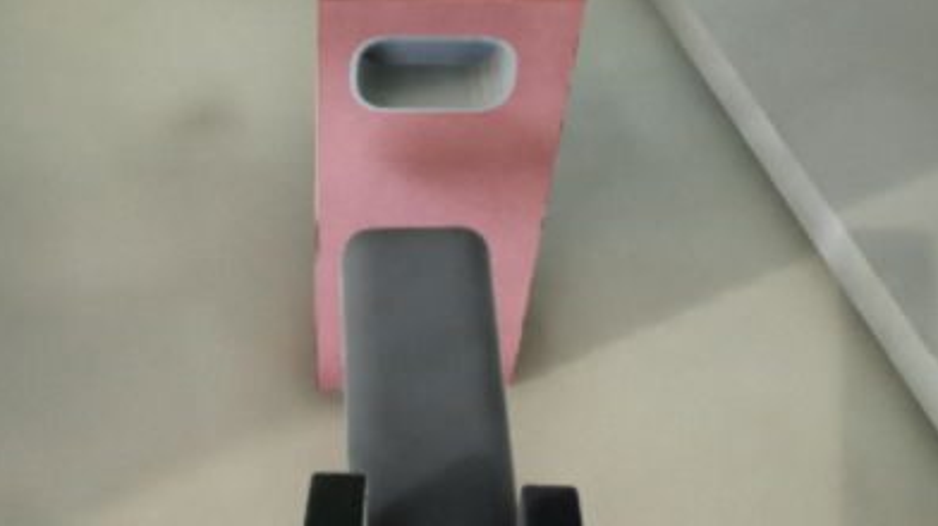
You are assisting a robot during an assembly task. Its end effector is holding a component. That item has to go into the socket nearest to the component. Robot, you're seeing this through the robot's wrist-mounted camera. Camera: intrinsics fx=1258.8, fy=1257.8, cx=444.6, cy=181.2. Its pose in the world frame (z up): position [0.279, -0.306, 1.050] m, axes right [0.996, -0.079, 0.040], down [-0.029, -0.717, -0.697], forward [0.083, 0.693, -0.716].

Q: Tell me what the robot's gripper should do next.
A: Tilt the component's tail end 11 degrees toward the viewer, pivoting on its leading end. Move the component 6 mm to the right and 18 mm toward the viewer. Then slide it straight in.

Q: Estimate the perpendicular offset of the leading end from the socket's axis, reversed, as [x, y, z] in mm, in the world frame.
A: [4.0, 0.0, 18.1]

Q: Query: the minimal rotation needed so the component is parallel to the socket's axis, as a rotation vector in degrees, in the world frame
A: [-11, 0, 0]

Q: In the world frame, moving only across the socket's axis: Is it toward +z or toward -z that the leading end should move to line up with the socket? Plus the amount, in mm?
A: 18 mm +z

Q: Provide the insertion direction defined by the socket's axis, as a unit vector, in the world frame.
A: [0.00, 1.00, 0.00]

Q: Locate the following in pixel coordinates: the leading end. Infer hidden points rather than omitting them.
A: [413, 237]

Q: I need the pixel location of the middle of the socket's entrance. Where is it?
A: [433, 74]

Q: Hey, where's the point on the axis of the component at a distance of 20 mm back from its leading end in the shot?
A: [421, 349]

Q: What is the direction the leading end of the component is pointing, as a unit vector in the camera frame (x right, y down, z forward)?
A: [-0.08, -0.84, 0.54]

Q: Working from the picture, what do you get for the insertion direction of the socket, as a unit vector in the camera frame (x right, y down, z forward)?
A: [-0.08, -0.72, 0.69]

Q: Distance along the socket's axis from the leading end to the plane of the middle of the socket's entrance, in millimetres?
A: 19 mm

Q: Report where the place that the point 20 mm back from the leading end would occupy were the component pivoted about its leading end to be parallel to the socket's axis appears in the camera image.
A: [421, 335]

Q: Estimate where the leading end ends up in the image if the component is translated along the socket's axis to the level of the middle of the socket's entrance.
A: [406, 154]
